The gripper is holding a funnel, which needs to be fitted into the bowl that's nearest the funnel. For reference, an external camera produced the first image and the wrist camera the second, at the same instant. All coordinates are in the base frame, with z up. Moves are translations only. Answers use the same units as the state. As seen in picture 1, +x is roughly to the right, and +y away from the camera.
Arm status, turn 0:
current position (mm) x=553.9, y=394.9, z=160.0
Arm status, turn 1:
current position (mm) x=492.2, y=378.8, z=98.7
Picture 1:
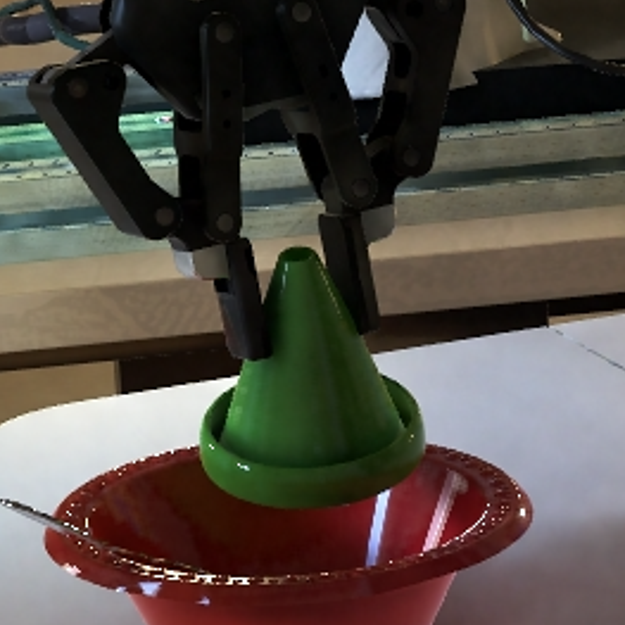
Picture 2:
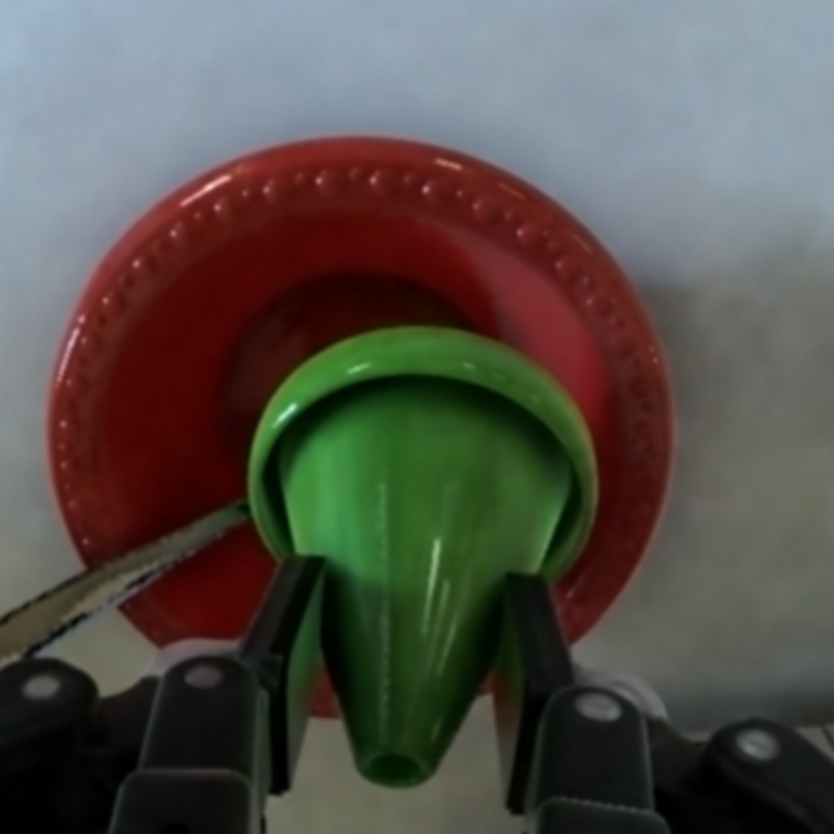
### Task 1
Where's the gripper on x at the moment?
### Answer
492.2

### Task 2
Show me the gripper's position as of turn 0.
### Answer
x=553.9, y=394.9, z=160.0

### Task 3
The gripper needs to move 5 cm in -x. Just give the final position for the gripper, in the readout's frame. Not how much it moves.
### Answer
x=442.2, y=378.8, z=98.7
